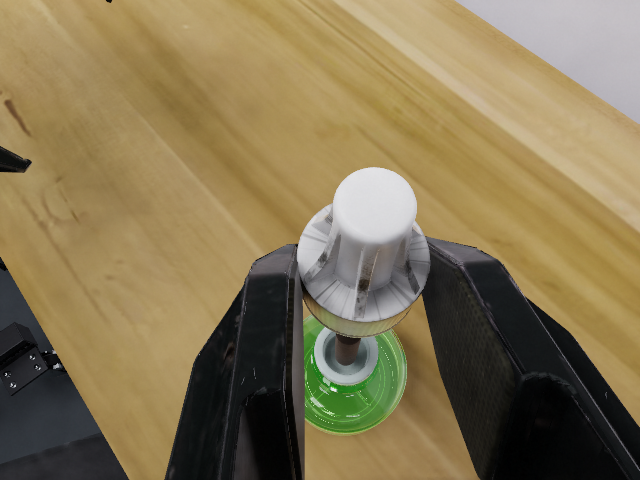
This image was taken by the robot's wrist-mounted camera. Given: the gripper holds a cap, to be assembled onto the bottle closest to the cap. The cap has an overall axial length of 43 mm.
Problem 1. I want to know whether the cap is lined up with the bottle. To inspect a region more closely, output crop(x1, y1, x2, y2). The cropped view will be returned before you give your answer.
crop(270, 200, 440, 370)
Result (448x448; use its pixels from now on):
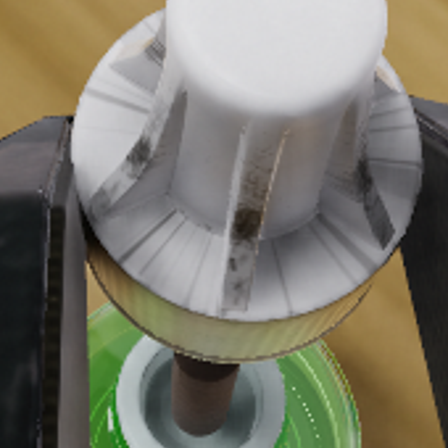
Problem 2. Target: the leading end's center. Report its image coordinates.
[232, 207]
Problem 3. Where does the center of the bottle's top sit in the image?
[208, 346]
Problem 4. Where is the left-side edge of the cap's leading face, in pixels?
[80, 183]
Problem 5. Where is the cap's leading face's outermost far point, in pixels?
[253, 67]
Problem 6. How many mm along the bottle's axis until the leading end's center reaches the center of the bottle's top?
Can't tell exactly when looking along the axis: probably 8 to 21 mm. A look from the side would settle it.
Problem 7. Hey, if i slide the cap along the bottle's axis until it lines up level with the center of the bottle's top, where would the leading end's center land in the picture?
[224, 257]
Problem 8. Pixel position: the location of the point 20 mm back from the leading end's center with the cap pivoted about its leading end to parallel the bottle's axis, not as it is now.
[246, 116]
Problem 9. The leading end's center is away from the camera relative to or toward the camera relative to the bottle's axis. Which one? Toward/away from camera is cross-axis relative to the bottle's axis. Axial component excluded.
Away
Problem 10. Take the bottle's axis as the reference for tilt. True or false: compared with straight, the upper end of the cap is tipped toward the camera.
True
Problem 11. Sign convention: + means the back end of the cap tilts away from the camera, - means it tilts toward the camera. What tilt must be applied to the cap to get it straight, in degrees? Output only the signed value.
+4
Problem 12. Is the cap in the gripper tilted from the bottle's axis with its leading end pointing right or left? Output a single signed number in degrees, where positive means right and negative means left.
-1
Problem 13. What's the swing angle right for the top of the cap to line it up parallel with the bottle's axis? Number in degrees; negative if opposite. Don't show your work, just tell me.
-1
